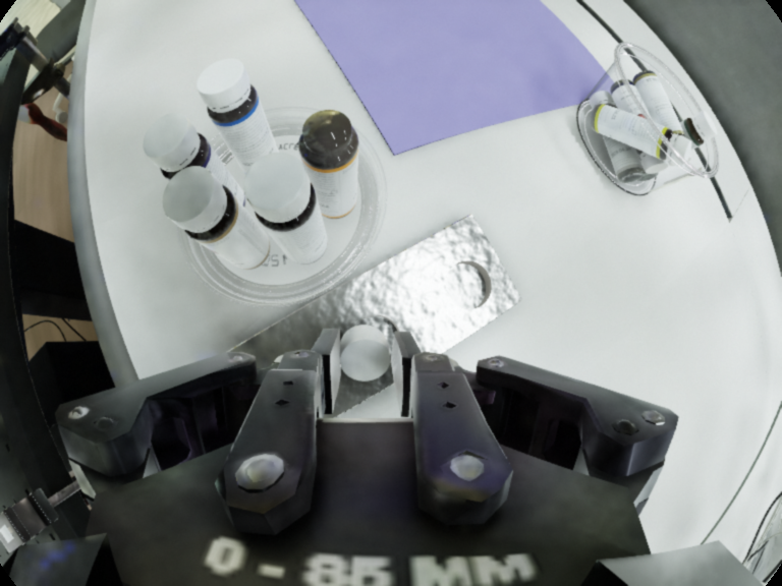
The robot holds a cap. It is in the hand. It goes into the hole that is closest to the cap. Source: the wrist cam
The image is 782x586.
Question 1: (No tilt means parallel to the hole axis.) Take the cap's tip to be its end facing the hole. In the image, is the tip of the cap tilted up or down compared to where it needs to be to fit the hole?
up
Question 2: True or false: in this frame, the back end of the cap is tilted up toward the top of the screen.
False
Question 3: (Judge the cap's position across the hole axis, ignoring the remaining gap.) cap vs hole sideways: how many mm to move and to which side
6 mm, right
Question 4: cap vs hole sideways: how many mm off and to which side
6 mm, left
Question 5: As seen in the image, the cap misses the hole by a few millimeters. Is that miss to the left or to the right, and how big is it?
To the left, 6 mm
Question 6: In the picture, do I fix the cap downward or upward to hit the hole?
Fix it upward in the picture.
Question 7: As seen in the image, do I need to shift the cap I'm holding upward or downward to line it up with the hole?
upward
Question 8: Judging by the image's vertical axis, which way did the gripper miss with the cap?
Down
